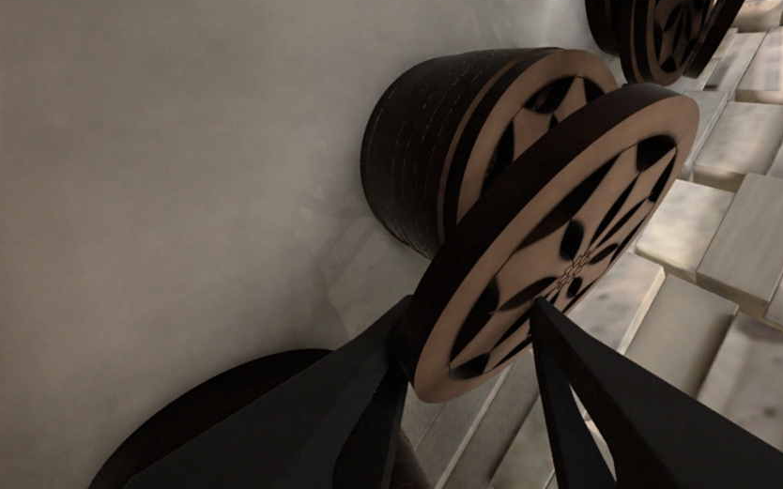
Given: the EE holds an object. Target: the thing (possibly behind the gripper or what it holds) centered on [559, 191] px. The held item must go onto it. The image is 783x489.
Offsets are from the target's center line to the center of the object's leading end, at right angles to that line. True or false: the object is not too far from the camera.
True

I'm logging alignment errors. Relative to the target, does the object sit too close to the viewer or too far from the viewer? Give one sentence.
It sits too close to the viewer.

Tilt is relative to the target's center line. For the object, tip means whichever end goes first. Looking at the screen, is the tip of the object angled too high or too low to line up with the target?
Too high

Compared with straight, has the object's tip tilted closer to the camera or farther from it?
Closer to the camera.

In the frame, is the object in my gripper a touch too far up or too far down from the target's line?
down

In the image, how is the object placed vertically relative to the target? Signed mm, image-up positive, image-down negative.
-26.8 mm
